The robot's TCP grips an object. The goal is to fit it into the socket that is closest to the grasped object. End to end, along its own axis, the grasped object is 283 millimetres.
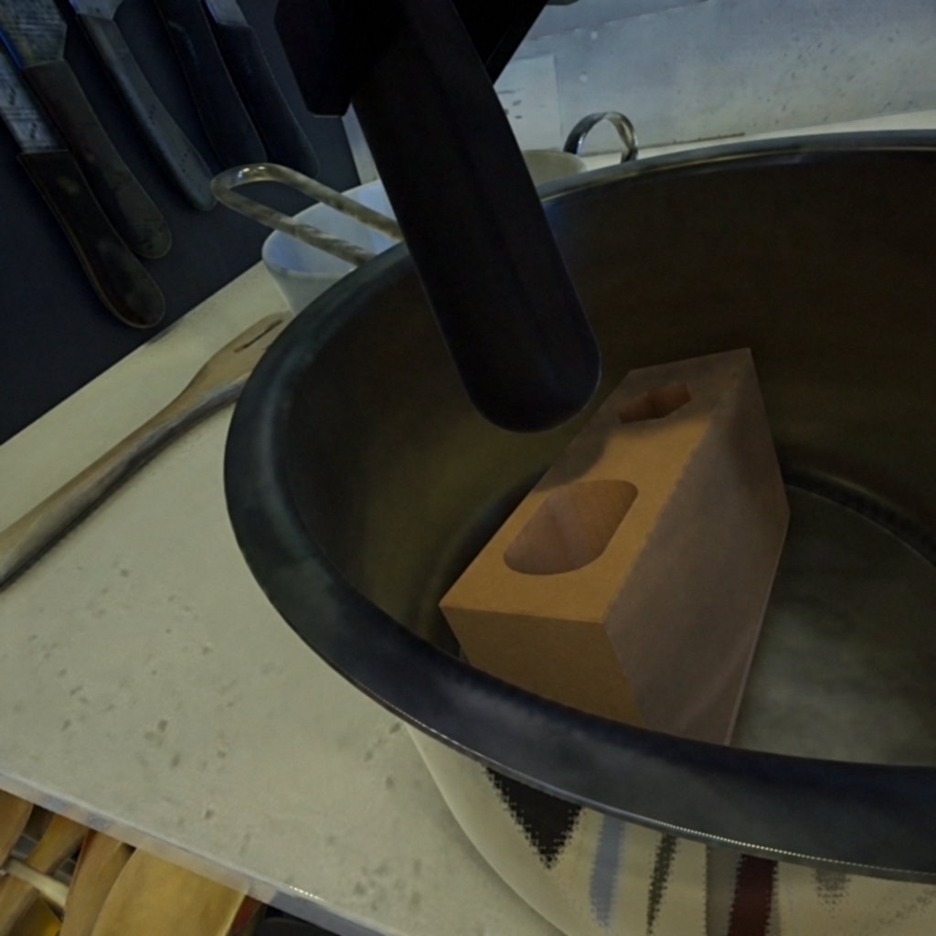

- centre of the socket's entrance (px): [570, 523]
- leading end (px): [557, 427]
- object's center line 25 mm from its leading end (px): [507, 309]
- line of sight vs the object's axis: 90 deg
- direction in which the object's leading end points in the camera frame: [0.39, 0.92, 0.01]
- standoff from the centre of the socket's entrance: 16.0 mm
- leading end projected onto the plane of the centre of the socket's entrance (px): [583, 495]

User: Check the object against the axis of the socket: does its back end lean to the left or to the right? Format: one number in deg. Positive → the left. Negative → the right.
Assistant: 1

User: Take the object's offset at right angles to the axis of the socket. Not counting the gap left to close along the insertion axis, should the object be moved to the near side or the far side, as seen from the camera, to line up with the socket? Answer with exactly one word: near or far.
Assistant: near

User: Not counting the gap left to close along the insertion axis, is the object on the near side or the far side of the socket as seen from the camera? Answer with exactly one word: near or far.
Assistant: far

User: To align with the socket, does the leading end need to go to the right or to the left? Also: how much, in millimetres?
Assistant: 4.4 mm left

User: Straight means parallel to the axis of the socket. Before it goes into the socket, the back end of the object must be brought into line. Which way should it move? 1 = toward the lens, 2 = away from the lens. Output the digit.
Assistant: 1

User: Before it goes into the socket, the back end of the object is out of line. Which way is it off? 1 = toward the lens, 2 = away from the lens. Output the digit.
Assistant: 2
